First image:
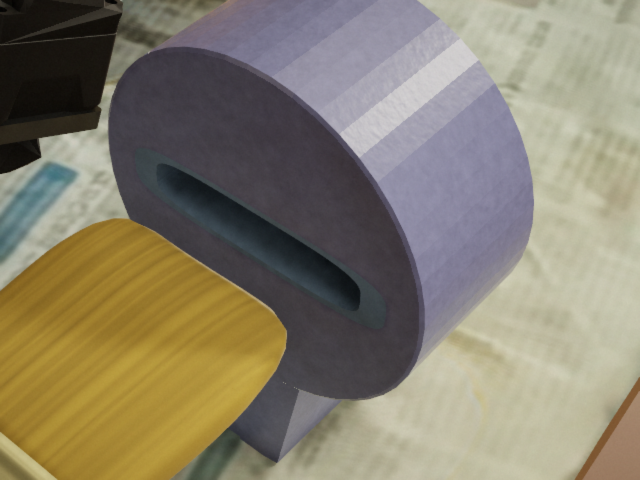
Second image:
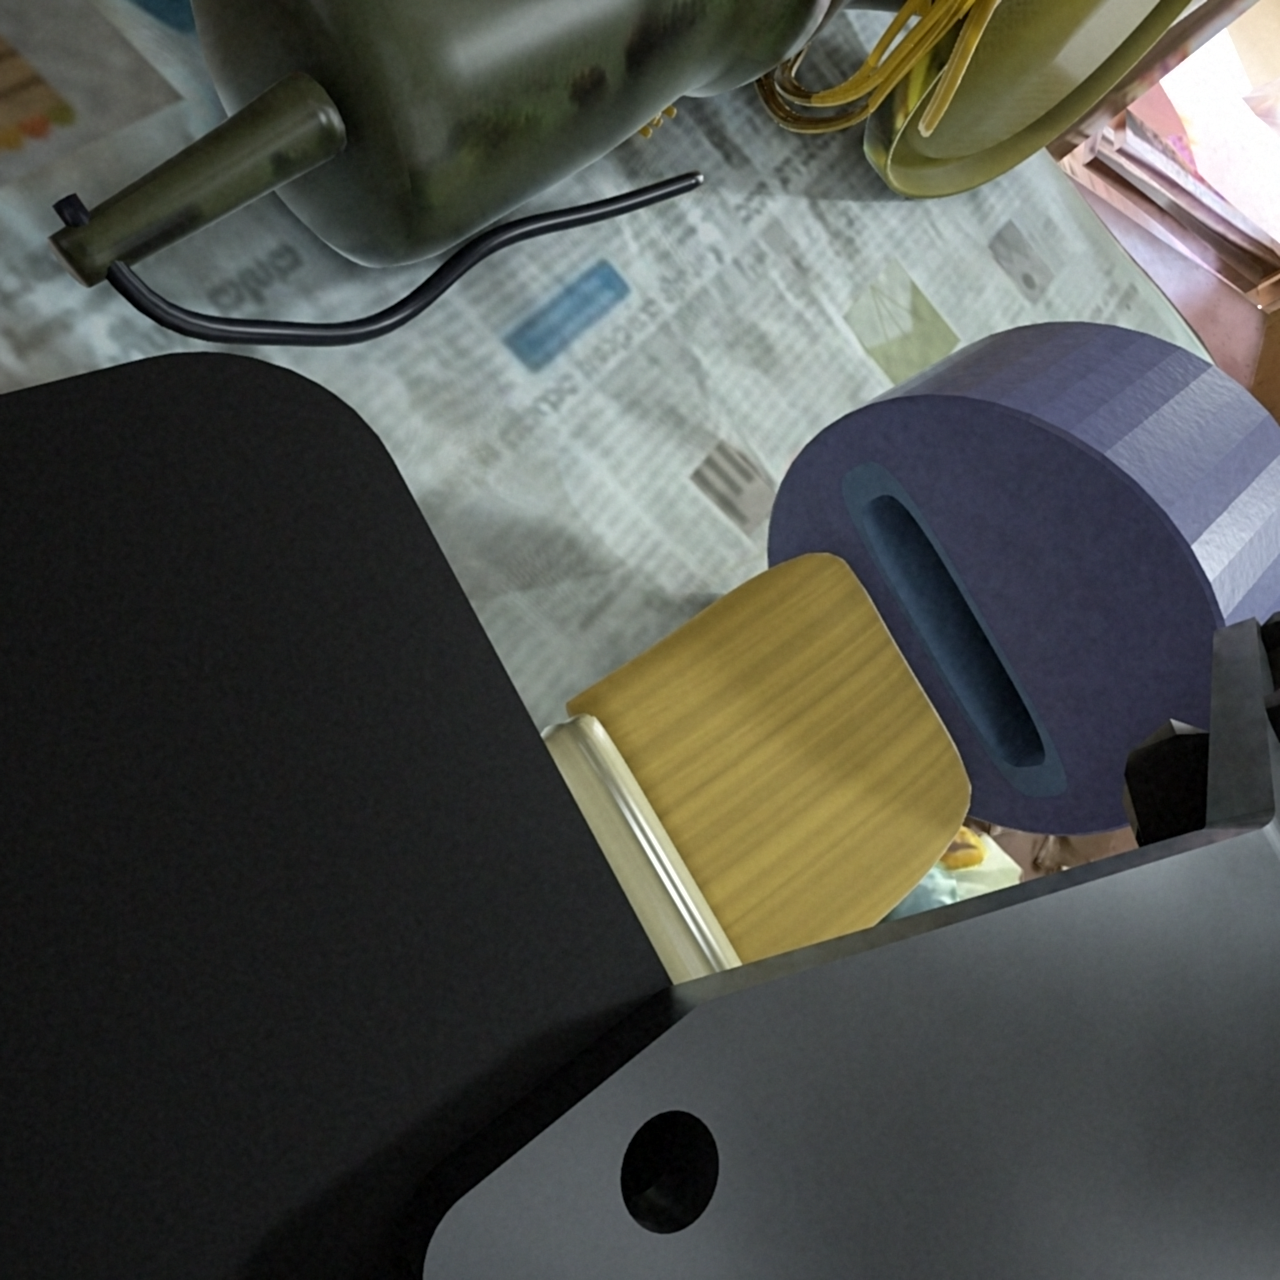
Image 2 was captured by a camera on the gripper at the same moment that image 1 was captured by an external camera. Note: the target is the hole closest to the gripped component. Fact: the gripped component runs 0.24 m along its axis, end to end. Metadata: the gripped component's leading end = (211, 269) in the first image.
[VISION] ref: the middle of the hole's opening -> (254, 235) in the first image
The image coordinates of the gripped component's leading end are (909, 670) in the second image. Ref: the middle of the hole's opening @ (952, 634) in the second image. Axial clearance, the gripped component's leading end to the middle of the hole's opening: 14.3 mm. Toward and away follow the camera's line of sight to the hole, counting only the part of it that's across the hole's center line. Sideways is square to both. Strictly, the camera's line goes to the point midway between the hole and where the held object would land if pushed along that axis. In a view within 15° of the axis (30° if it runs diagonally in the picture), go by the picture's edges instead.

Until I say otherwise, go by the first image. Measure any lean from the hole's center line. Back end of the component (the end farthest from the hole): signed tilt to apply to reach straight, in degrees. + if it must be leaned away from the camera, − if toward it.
-5°

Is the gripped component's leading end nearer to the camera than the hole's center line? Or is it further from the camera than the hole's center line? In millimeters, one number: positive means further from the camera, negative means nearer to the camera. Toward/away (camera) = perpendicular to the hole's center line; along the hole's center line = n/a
+0.2

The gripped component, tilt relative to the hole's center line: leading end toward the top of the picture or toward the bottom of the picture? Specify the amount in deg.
Up, 1 deg

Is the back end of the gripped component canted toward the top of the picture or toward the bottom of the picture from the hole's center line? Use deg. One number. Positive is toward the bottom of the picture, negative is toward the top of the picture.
+1
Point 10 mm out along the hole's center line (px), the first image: (224, 259)
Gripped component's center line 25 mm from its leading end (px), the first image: (128, 338)
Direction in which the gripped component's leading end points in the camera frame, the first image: [0.65, -0.57, 0.50]
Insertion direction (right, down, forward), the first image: [0.63, -0.53, 0.57]
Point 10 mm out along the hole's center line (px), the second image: (923, 659)
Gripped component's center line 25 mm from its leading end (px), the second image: (816, 739)
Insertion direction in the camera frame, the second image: [0.72, -0.48, 0.50]
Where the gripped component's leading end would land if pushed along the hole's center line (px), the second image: (951, 633)
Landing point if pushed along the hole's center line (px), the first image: (253, 235)
